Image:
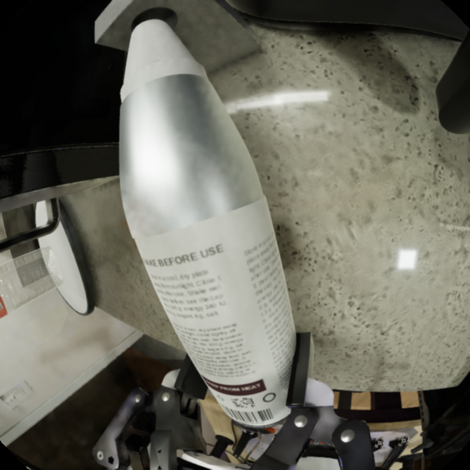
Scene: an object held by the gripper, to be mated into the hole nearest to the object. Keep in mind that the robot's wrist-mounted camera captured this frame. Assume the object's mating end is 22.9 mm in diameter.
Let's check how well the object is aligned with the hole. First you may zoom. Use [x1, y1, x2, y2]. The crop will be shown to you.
[60, 0, 280, 220]
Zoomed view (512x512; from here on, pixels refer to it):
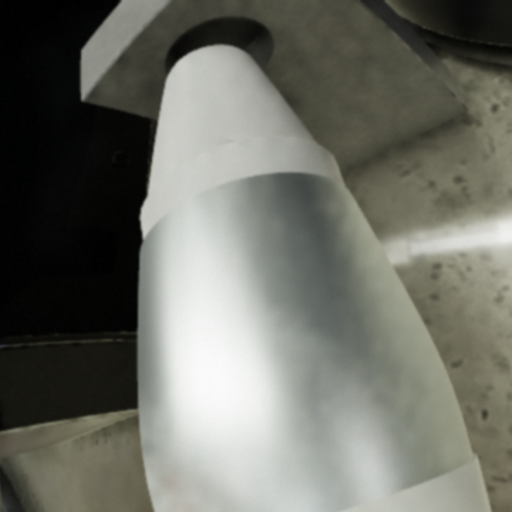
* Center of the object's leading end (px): (208, 68)
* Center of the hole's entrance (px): (219, 56)
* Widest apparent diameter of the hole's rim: 112 px
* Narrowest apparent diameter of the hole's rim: 71 px
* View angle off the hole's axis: 41 degrees
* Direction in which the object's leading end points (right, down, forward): [-0.27, -0.93, -0.23]
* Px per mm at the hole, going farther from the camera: 3.0
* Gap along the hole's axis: 6.6 mm
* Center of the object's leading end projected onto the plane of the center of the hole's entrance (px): (205, 51)

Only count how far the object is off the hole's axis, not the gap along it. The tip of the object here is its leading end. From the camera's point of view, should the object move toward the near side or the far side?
Toward the far side.

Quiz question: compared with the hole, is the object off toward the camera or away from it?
Toward it

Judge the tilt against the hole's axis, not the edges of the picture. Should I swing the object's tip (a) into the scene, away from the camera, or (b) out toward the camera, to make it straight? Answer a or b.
a

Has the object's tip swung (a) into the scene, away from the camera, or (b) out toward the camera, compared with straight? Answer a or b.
b
